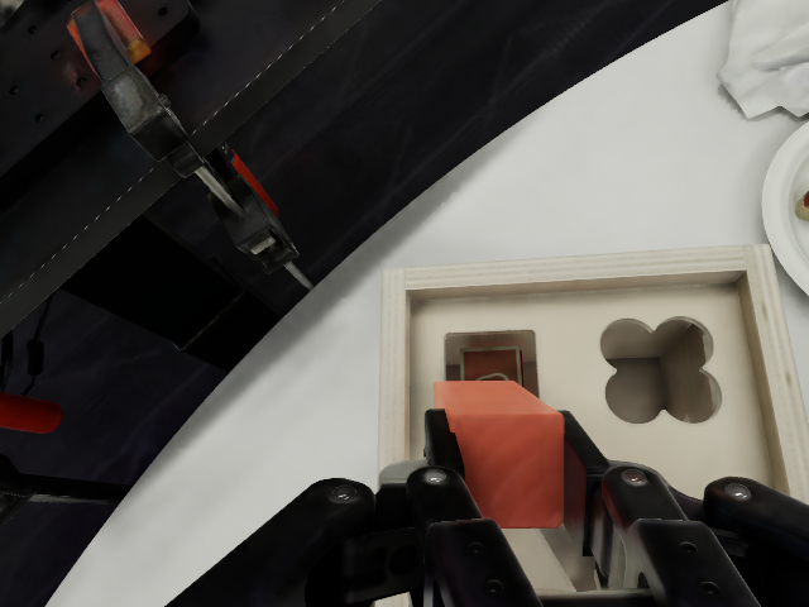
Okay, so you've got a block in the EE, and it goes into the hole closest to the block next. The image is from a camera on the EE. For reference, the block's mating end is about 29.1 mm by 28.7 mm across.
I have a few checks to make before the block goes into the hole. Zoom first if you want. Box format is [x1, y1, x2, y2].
[320, 237, 690, 607]
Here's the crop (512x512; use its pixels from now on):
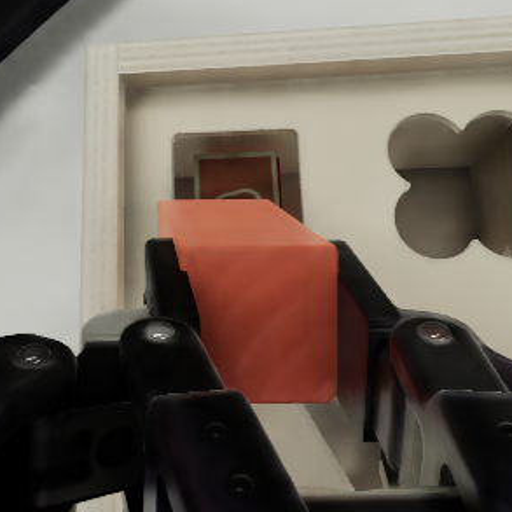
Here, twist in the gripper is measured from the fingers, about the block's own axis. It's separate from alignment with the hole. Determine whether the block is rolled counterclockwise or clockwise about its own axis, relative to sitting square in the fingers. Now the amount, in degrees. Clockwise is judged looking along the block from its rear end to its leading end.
1.1 degrees counterclockwise
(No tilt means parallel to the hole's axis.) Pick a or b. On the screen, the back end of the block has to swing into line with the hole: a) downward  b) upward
b
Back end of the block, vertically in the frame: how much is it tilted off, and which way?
19.4°, down
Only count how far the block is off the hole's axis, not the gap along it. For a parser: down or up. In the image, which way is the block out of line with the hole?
down
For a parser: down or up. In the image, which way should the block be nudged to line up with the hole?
up
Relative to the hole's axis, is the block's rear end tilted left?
no
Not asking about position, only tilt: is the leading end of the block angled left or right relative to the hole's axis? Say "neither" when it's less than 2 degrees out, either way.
left
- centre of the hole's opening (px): [236, 193]
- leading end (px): [214, 255]
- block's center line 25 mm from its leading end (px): [229, 278]
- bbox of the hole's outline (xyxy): [171, 128, 306, 259]
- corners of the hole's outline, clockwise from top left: [171, 133], [297, 128], [306, 257], [173, 259]
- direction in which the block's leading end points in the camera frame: [-0.02, -0.01, 1.00]
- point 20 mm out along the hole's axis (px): [233, 176]
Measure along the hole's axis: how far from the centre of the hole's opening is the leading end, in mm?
Can't tell exactly when looking along the axis: about 3 to 27 mm. A look from the side would settle it.
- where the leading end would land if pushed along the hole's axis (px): [216, 260]
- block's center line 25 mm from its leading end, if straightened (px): [207, 240]
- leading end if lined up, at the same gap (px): [234, 185]
